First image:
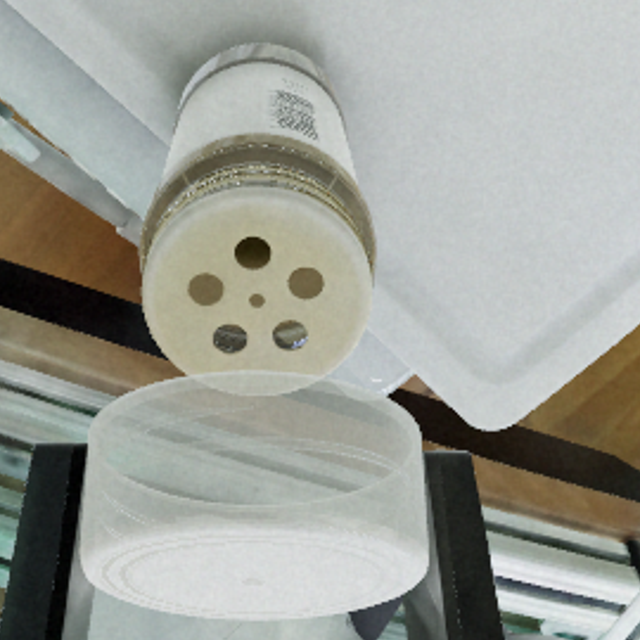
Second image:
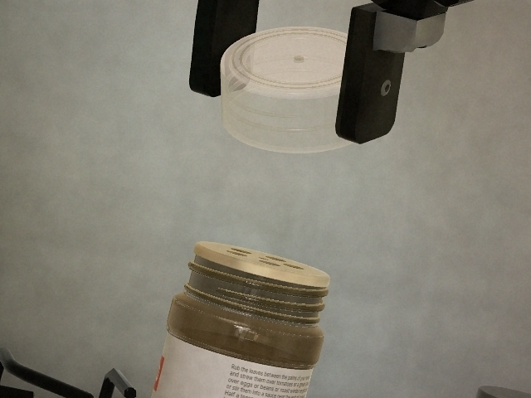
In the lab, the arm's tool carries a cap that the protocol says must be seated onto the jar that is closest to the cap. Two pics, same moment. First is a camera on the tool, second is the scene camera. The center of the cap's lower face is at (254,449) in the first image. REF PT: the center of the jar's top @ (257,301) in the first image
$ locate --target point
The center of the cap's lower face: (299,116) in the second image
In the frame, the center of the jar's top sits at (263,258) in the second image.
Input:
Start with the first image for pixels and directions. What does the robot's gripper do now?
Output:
Tilt the cap's rear end 29° closer to the camera, pivoting on its leading end. Then guide it straight on.
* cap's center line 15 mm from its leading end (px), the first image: (253,557)
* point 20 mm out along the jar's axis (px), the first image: (256,364)
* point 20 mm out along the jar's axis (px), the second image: (281,189)
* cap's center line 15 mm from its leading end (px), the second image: (298,68)
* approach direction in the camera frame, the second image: [-0.25, 0.97, 0.08]
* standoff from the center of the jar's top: 41.3 mm
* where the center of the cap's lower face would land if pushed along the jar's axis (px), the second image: (262,257)
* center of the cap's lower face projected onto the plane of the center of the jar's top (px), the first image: (255,301)
